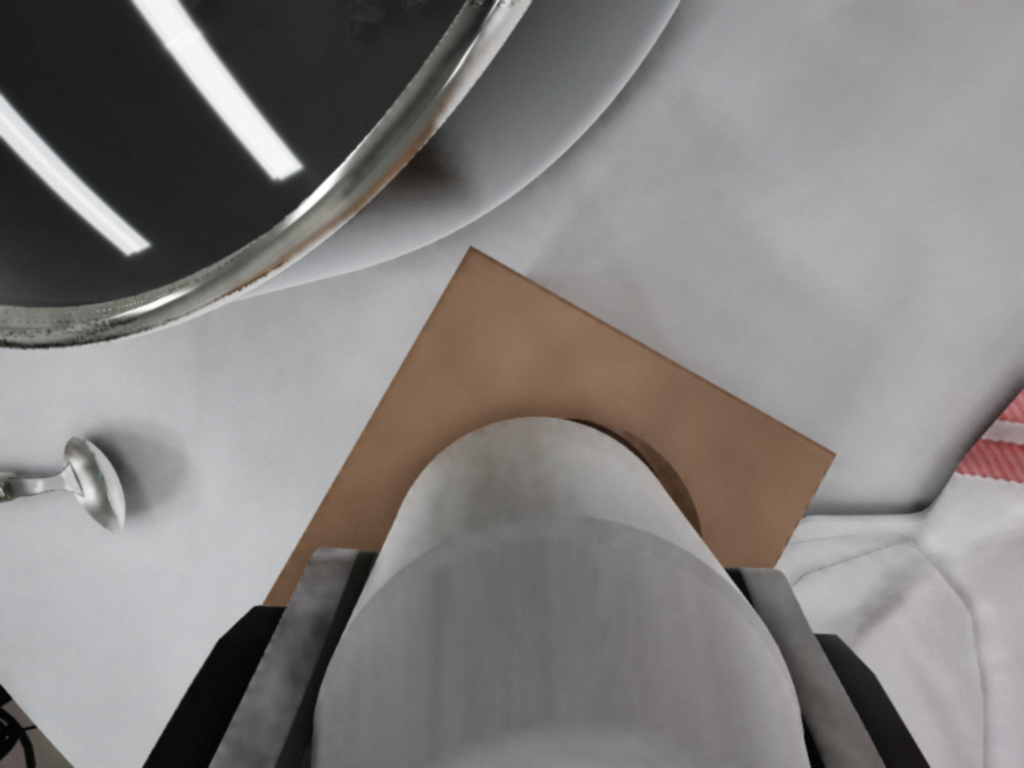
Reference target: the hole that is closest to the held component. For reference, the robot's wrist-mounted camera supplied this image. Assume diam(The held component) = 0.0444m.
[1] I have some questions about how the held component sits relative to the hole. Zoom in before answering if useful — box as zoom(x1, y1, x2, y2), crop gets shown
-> zoom(210, 168, 810, 768)
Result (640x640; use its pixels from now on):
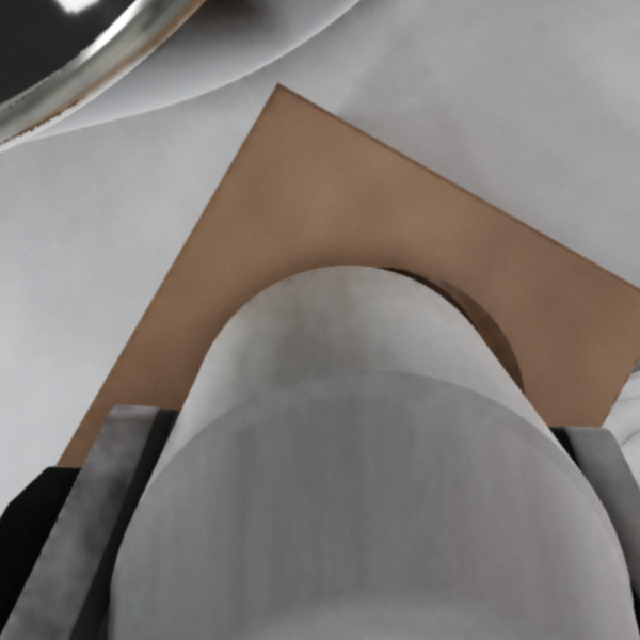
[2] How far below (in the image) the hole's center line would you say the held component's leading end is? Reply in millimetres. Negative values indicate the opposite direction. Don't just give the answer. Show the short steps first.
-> Leading end at (347,419), hole at (385,408)
Gap along the axis ≈ 15.6 mm
Pushed straight in, it lands at (344,397)
Its miss has a component of 10.9 px toward the top of the picture
Scale that way ≈ 6.1 px/mm
Offset = 10.9 / 6.1 = 1.8 mm
Final answer: -1.8
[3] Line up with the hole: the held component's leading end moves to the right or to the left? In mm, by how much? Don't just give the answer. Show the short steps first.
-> Leading end at (347,419), hole at (385,408)
Gap along the axis ≈ 15.6 mm
Pushed straight in, it lands at (344,397)
Its miss has a component of 41.0 px to the left
Scale that way ≈ 6.04 px/mm
Offset = 41.0 / 6.04 = 6.8 mm
Final answer: 6.8 mm right
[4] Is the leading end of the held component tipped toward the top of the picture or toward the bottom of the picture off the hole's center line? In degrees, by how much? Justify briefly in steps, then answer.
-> Leading end at (347,419)
50 mm back along its center line: (370,630)
If it were straight, that would be at (376,569)
The difference has a component of 62.3 px toward the bottom of the picture
At about 13.74 px/mm, that's 62.3 / 13.74 = 4.5 mm
Its rear end leans asin(4.5 / 50) = 5° that way, so its leading end points toward the top of the picture
Final answer: 5 degrees up
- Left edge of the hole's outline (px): (243,409)
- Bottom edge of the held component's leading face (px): (347,569)
